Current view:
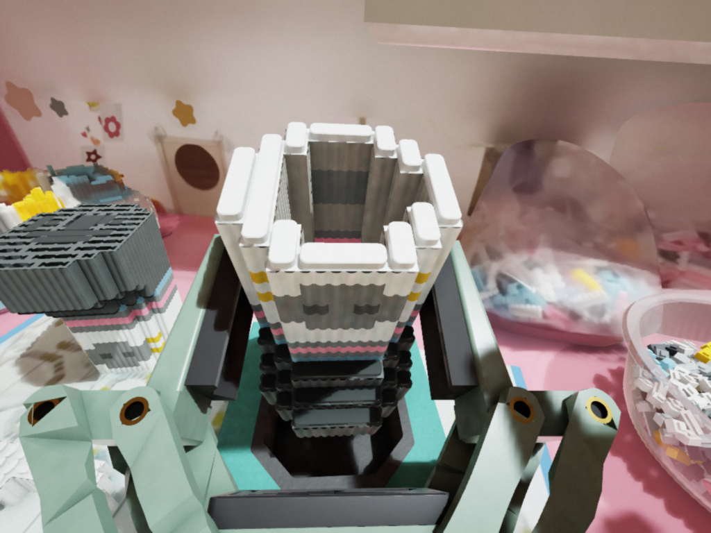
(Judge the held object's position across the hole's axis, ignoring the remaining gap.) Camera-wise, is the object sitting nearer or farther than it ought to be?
farther
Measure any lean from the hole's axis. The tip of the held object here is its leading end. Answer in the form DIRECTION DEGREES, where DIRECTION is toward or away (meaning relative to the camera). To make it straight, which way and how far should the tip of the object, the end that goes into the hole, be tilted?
toward 23
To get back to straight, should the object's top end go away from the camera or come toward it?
Away
